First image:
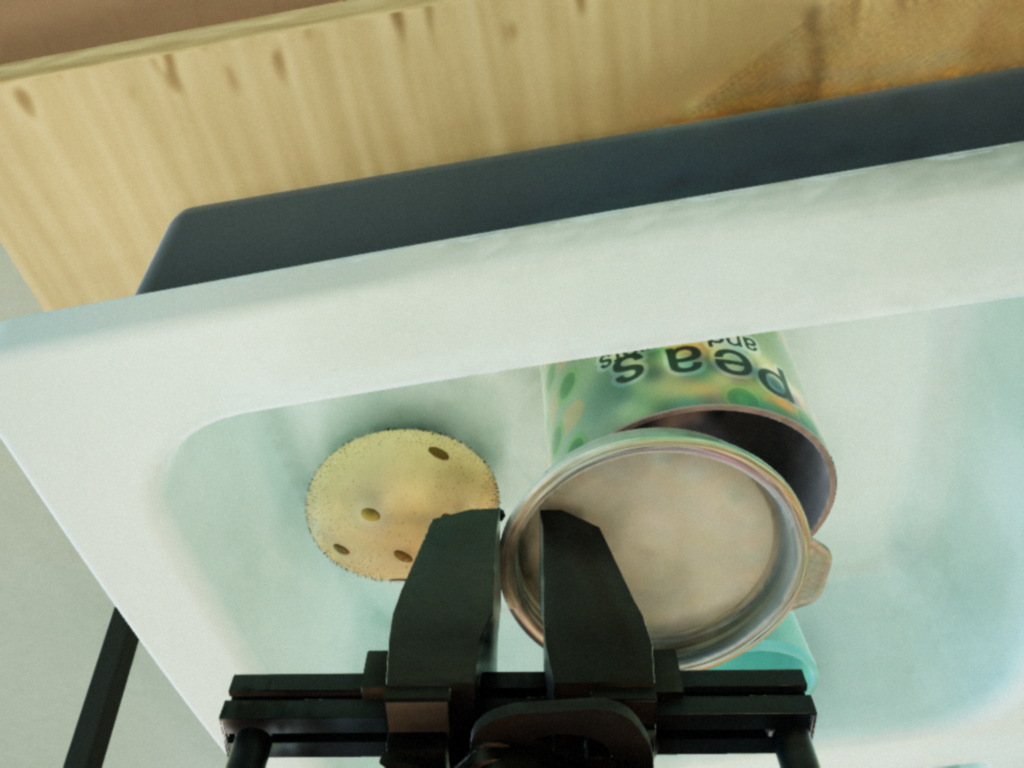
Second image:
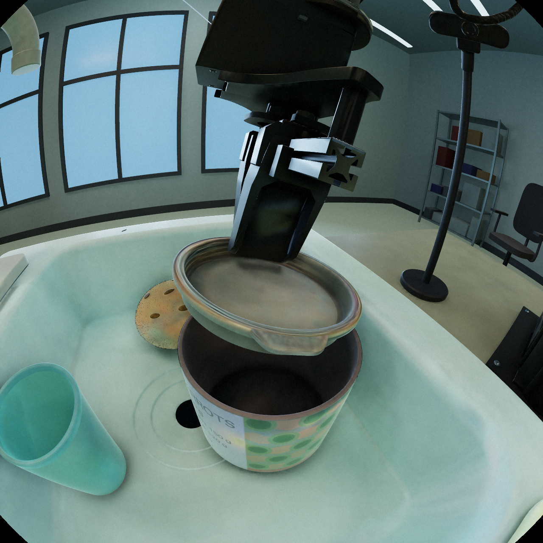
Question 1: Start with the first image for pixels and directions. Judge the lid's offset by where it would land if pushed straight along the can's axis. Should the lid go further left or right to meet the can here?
right
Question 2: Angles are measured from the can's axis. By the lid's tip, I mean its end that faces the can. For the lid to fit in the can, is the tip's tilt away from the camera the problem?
Yes
